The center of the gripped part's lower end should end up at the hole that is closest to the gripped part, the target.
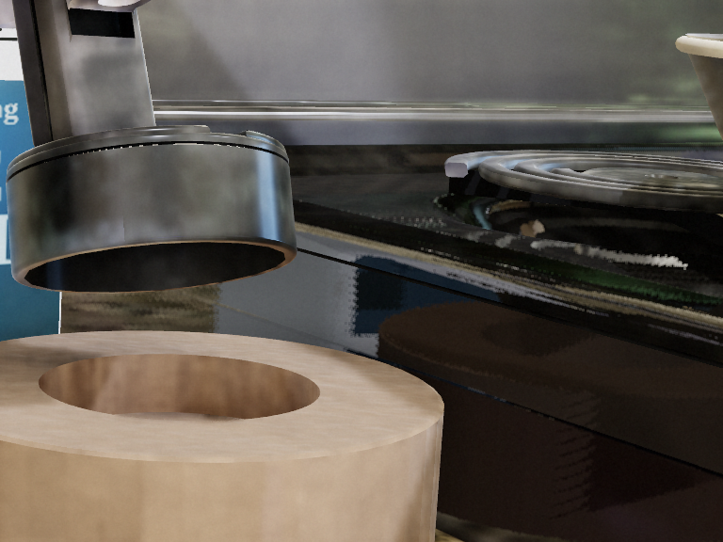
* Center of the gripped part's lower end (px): [156, 268]
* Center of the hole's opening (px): [180, 384]
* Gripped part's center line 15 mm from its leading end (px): [150, 193]
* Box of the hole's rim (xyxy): [38, 354, 319, 420]
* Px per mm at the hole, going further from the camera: 1.2
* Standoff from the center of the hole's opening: 24.2 mm
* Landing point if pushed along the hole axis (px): [151, 389]
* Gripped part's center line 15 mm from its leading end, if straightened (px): [159, 192]
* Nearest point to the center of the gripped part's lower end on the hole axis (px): [186, 266]
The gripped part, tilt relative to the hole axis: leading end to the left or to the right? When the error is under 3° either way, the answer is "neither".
Right
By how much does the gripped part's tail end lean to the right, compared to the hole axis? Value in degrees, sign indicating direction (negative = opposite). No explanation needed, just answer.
-7
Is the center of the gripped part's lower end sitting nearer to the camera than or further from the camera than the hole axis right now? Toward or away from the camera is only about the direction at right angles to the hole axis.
Nearer
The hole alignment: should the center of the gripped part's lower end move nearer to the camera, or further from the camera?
Further
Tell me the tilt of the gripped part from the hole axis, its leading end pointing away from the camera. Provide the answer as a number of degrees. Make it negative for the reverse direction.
-20
